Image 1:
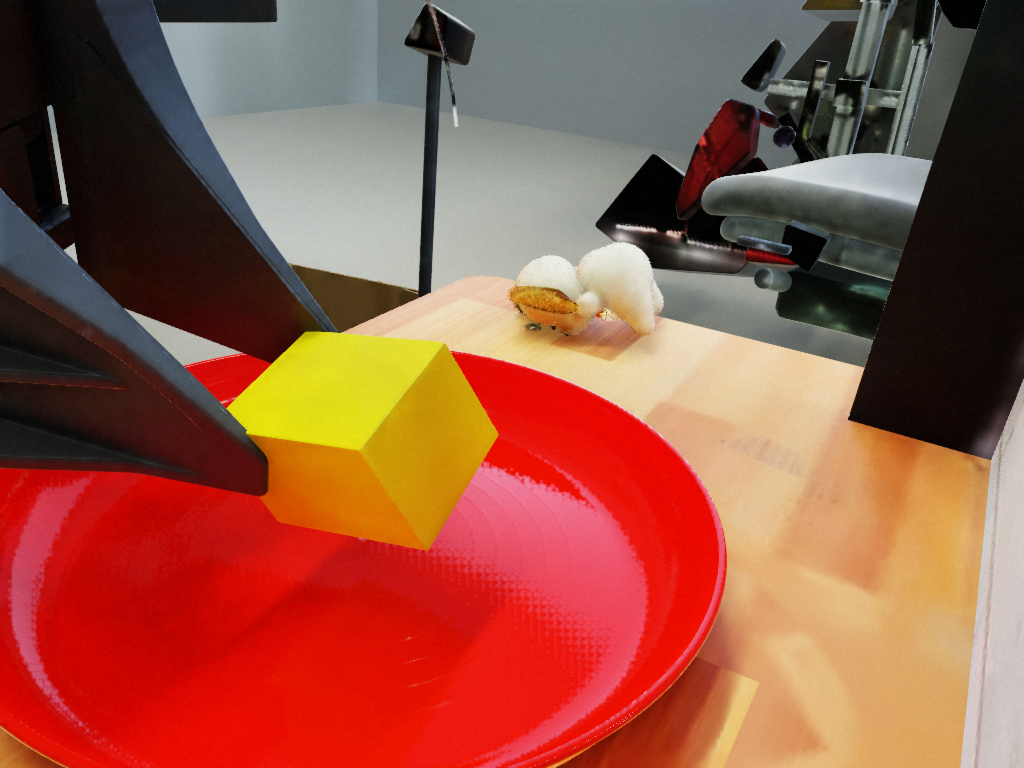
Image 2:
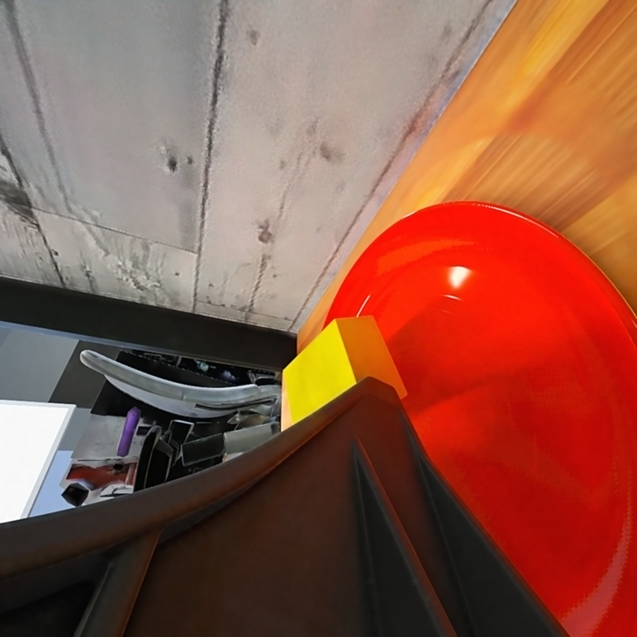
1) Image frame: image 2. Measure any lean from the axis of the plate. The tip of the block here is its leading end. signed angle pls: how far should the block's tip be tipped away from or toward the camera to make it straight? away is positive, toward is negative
-15°

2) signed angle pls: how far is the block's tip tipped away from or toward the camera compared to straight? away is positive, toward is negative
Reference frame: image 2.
+15°

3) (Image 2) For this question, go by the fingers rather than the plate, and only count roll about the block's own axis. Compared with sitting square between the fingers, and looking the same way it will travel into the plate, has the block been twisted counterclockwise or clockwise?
clockwise

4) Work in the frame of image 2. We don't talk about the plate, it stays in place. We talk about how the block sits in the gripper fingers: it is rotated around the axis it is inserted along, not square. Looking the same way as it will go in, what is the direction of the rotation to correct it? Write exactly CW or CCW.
CCW

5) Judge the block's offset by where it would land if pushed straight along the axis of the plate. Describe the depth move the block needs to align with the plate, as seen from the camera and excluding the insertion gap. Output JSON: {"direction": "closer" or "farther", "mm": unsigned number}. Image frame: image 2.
{"direction": "closer", "mm": 0.8}

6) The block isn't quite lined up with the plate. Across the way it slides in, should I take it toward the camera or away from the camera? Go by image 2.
toward

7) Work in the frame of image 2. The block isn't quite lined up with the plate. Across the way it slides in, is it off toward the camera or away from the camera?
away

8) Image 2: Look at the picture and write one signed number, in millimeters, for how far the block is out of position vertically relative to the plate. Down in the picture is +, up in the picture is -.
-14.2 mm

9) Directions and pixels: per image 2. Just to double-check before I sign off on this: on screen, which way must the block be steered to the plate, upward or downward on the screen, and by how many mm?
Downward, 14.2 mm
